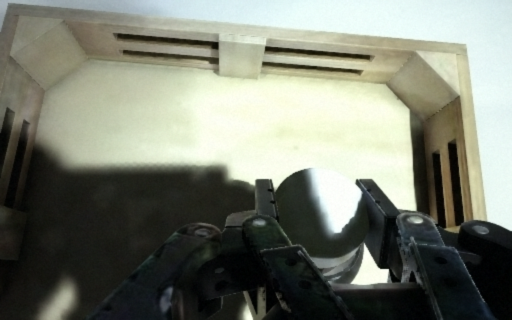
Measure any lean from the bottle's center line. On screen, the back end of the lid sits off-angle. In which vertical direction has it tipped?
Up
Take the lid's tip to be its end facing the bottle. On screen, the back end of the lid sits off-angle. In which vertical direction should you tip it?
Down
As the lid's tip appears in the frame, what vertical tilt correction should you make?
Tip tilted up
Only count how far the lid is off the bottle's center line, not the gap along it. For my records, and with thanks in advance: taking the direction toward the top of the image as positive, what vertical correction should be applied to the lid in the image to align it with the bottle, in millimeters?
-6.8 mm
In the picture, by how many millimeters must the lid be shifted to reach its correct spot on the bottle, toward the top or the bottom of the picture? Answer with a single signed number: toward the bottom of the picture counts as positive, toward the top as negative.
+6.8 mm
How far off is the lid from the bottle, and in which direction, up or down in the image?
6.8 mm up
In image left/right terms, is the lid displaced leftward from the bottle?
Yes
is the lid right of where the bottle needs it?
no
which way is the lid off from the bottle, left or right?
left
